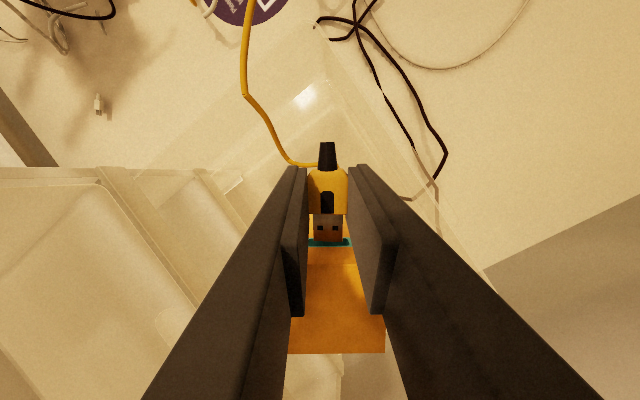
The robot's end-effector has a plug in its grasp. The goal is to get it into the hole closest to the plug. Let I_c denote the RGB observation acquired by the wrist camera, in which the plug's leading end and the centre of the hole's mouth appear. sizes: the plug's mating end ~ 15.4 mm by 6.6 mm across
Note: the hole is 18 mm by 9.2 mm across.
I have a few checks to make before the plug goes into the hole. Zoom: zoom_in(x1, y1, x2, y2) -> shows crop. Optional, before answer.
zoom_in(220, 70, 420, 270)
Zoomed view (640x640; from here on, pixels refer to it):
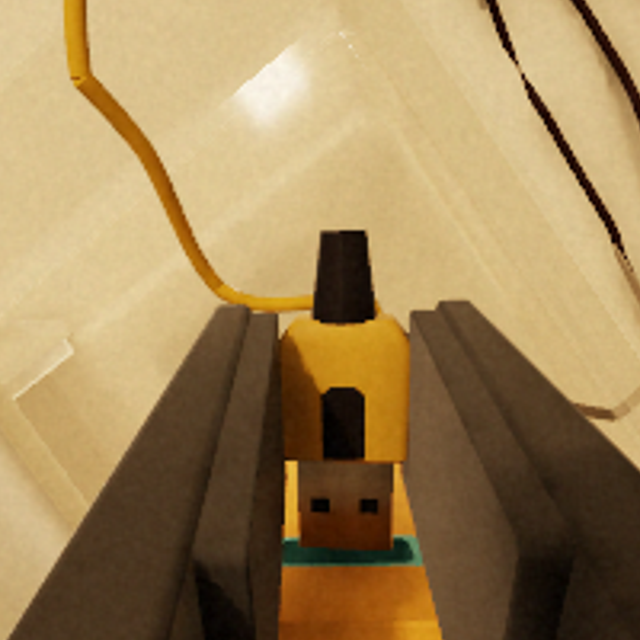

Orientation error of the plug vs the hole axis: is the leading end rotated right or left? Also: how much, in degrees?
0°

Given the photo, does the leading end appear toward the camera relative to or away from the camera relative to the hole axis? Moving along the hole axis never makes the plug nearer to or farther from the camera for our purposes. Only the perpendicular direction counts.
toward

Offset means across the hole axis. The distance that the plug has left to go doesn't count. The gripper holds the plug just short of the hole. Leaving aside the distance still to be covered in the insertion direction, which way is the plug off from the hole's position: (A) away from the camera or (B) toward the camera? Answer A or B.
B

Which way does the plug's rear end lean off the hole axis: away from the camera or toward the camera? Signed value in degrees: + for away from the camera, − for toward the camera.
-10

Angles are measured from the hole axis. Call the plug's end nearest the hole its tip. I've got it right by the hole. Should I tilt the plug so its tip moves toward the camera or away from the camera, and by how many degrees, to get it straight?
Tip toward the camera, 10°

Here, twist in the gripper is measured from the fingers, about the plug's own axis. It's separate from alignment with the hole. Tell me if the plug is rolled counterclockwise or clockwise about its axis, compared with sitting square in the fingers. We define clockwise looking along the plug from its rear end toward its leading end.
clockwise

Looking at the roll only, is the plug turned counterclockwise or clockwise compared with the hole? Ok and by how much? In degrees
6° clockwise

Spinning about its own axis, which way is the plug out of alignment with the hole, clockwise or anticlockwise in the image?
It's out clockwise.

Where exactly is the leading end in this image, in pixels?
(346, 540)

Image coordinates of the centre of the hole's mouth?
(346, 550)

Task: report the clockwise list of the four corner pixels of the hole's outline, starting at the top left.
(282, 539), (407, 537), (417, 562), (278, 564)

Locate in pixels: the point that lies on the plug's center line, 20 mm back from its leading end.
(344, 394)

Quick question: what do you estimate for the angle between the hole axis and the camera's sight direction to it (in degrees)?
69

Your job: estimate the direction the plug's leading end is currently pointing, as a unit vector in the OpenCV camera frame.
[0.02, 0.95, 0.31]

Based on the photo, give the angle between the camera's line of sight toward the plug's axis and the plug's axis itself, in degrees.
60

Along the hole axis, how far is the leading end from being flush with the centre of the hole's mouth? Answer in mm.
2.6 mm

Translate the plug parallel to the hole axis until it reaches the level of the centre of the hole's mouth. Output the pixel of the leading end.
(346, 559)
